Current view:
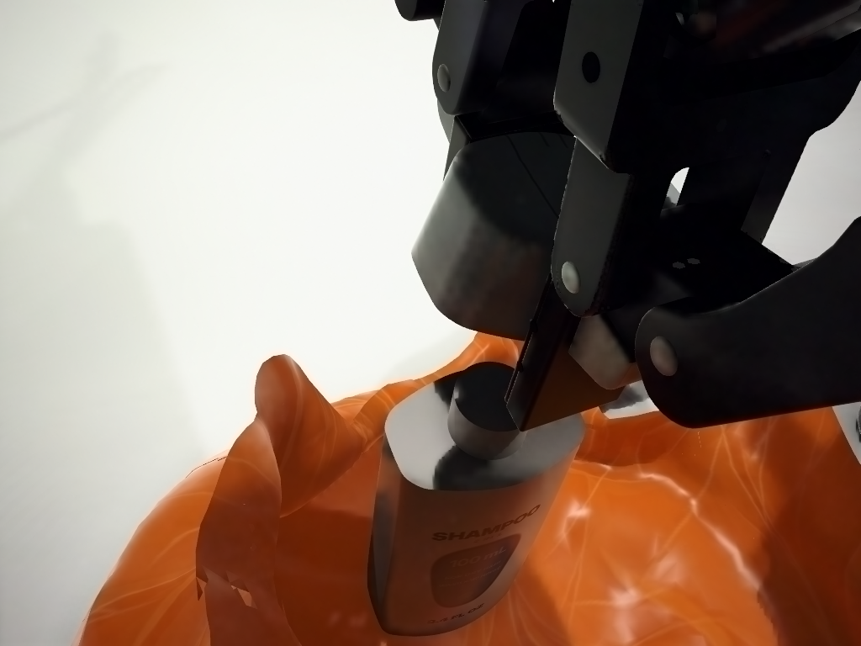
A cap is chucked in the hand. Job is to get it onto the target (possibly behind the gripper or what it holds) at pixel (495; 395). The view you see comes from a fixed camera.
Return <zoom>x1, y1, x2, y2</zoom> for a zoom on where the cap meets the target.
<zoom>290, 130, 700, 540</zoom>
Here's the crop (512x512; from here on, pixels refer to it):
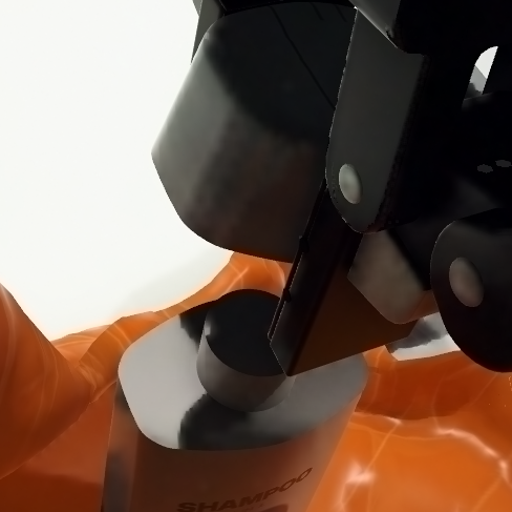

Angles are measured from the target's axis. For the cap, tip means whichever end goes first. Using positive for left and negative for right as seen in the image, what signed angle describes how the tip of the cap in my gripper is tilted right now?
13.2°

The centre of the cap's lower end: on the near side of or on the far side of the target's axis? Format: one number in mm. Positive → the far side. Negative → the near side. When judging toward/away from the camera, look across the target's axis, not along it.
2.4

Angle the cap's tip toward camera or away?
away
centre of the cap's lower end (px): (298, 184)
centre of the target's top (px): (256, 331)
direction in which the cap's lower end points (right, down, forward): [-0.35, 0.64, 0.68]

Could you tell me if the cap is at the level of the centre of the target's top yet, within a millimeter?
no
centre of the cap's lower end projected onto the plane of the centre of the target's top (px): (259, 320)
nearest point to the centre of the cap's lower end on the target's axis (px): (295, 195)
